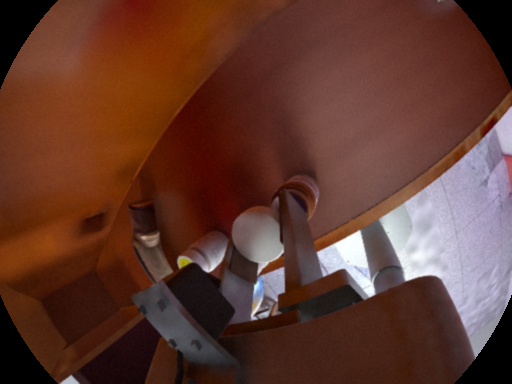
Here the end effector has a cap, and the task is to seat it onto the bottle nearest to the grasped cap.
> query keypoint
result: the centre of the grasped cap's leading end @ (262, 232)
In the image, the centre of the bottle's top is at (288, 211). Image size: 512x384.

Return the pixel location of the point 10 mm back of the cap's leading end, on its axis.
(257, 238)
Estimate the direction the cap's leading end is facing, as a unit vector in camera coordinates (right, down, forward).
[0.35, -0.19, 0.92]
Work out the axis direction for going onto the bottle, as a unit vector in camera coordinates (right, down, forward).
[0.38, -0.24, 0.89]
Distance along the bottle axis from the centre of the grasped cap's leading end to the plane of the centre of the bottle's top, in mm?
23 mm
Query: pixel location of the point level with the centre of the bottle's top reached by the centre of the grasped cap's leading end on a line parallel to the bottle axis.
(273, 219)
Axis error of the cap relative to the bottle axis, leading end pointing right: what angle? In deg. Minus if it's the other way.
-2
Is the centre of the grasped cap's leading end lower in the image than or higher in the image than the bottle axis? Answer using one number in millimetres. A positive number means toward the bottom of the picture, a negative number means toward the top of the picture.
+8
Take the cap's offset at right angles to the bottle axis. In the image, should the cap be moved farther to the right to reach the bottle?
Yes
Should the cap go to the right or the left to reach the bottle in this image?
The right
